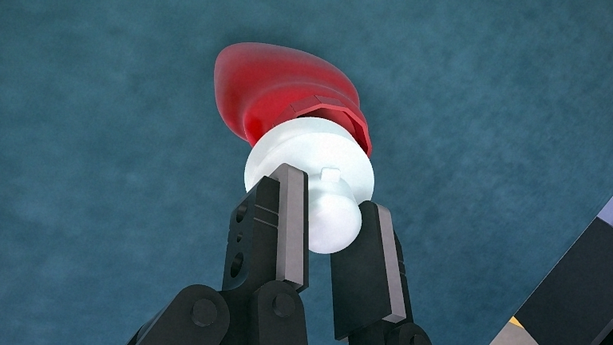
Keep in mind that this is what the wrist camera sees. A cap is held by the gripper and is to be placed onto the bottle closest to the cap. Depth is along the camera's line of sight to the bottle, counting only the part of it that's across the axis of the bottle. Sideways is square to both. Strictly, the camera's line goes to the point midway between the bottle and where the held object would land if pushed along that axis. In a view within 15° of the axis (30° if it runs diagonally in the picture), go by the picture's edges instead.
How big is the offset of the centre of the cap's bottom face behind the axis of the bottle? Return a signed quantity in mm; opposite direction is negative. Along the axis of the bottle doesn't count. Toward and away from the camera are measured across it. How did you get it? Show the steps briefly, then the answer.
Leading end at (303, 172), bottle at (323, 153)
Gap along the axis ≈ 4.1 mm
Pushed straight on, it lands at (301, 168)
Its miss has a component of 2.6 px away from the viewer
Scale that way ≈ 2.56 px/mm
Offset = 2.6 / 2.56 = 1.0 mm
So: 1.0
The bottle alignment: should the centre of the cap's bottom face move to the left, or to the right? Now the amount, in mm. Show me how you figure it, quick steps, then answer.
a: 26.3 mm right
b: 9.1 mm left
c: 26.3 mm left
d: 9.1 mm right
Leading end at (303, 172), bottle at (323, 153)
Gap along the axis ≈ 4.1 mm
Pushed straight on, it lands at (301, 168)
Its miss has a component of 25.5 px to the left
Scale that way ≈ 2.8 px/mm
Offset = 25.5 / 2.8 = 9.1 mm
So: d
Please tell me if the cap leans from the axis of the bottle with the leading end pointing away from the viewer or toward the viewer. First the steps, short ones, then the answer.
If it were straight, the cap would be seen about 24° from end-on
It's seen about 31° from end-on
Its rear end leans 31 - 24 = 7° away from the viewer, so its leading end points toward the viewer
So: toward
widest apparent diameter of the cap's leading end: 120 px
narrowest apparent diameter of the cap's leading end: 102 px
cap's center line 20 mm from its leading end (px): (318, 201)
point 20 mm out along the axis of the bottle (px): (336, 174)
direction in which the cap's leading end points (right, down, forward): [-0.23, -0.46, 0.86]
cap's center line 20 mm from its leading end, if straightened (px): (315, 196)
